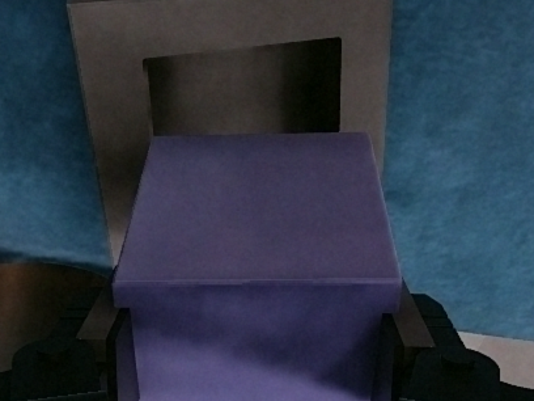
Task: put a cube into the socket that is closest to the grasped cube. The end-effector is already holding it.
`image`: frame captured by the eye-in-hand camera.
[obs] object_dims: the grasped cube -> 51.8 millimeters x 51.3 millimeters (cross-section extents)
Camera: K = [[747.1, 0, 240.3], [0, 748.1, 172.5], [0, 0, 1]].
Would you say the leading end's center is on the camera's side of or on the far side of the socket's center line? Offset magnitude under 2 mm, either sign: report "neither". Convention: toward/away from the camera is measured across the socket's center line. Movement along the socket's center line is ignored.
Far side

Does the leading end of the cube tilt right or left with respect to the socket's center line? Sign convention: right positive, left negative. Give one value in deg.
8.0

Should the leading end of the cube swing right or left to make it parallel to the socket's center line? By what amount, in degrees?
Left, 8.0 degrees

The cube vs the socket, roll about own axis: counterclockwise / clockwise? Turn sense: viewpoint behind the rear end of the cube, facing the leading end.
Clockwise

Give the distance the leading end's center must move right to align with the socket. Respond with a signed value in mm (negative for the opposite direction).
1.3

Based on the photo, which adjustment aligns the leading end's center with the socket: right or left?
Right

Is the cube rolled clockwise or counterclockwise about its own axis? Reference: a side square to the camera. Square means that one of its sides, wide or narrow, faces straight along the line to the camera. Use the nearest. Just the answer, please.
Counterclockwise

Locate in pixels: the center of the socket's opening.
(244, 137)

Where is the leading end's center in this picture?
(257, 221)

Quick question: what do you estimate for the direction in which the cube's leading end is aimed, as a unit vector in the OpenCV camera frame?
[0.04, -0.53, 0.84]

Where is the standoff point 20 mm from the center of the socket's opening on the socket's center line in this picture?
(252, 173)

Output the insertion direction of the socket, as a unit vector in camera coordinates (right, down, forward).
[-0.10, -0.52, 0.85]

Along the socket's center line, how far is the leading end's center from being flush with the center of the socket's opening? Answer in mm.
33.0 mm

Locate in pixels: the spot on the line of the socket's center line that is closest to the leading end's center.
(258, 201)

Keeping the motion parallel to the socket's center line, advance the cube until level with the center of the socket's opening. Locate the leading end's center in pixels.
(243, 155)
